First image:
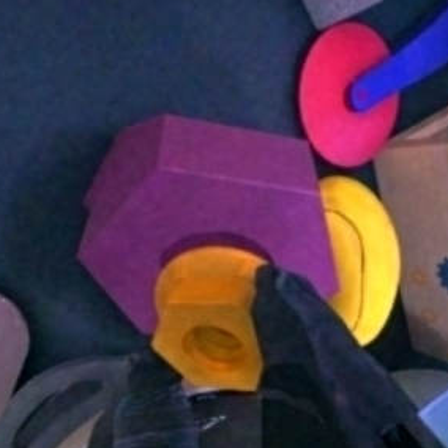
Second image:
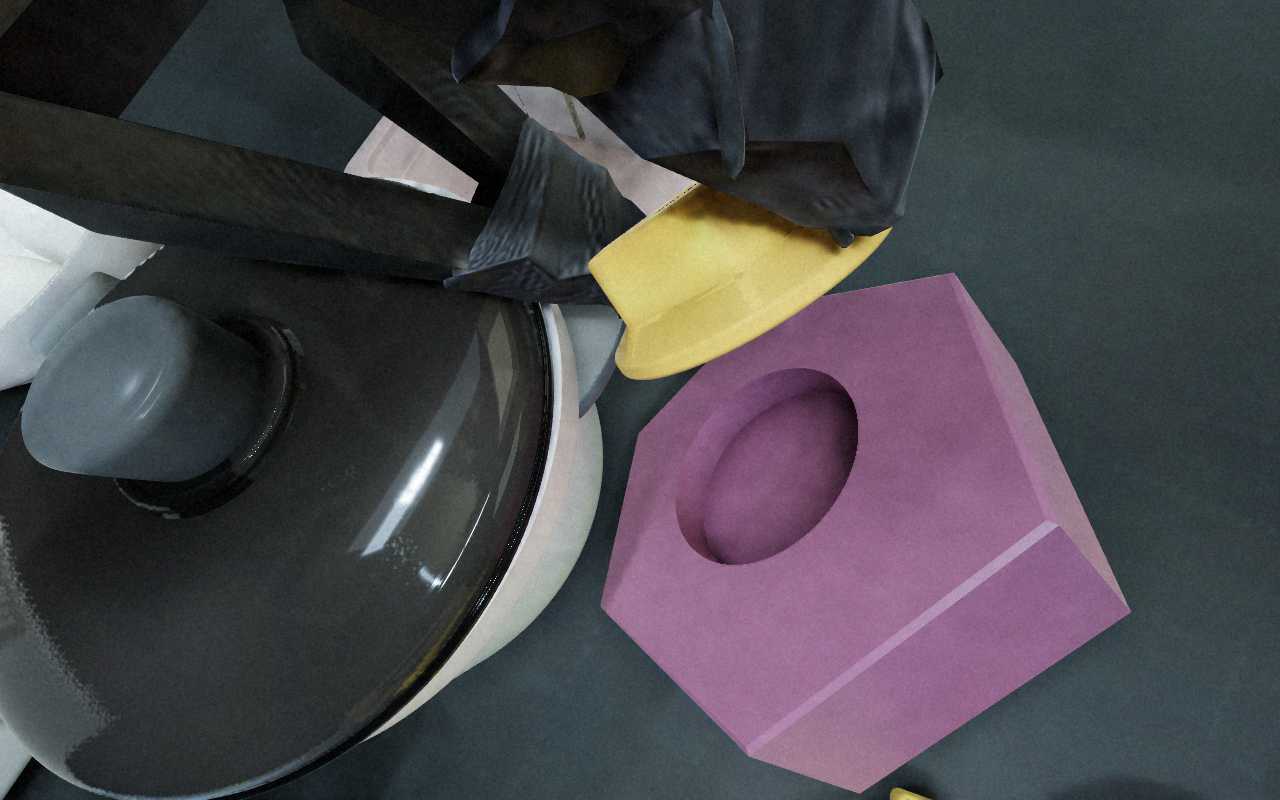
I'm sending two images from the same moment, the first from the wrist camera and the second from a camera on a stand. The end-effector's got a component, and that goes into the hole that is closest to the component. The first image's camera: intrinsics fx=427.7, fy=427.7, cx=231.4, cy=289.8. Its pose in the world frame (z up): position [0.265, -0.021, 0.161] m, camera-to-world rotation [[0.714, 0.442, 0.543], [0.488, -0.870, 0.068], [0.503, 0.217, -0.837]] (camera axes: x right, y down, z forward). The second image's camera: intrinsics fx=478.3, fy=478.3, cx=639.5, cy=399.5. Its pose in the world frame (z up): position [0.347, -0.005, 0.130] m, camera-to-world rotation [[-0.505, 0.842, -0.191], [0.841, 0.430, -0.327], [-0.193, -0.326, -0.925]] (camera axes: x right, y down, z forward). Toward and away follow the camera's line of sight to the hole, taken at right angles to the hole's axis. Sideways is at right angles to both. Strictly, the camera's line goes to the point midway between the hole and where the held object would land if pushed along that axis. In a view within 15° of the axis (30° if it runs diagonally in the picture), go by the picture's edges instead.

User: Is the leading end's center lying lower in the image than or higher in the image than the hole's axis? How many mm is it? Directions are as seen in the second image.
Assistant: higher, 16.3 mm

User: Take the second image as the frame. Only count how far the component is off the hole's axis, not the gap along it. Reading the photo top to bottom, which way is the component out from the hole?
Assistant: Toward the top

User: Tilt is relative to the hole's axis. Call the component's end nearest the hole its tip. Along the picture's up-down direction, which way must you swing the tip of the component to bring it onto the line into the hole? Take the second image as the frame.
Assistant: Upward

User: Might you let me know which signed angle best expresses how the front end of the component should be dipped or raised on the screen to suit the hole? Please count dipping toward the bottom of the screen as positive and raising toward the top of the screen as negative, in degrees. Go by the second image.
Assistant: -15°

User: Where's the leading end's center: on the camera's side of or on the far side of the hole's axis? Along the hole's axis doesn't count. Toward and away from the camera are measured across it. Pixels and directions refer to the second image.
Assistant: camera's side

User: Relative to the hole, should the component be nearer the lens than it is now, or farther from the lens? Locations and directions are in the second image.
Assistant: Farther

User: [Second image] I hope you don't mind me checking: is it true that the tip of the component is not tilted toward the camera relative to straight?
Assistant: No

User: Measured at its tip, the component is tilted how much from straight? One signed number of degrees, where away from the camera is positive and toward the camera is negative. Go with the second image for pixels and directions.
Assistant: -10°
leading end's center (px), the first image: (228, 309)
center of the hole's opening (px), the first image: (215, 276)
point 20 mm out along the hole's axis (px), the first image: (215, 330)
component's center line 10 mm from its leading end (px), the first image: (217, 340)
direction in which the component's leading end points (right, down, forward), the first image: [0.24, -0.62, 0.75]
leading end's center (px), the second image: (744, 291)
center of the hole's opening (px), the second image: (753, 458)
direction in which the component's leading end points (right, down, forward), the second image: [0.56, 0.77, 0.30]
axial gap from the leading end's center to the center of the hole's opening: 27.5 mm
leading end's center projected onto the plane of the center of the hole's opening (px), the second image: (866, 413)
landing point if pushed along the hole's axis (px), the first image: (227, 228)

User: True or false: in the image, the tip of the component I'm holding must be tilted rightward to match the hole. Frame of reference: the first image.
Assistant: False

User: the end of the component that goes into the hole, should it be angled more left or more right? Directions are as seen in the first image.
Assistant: left
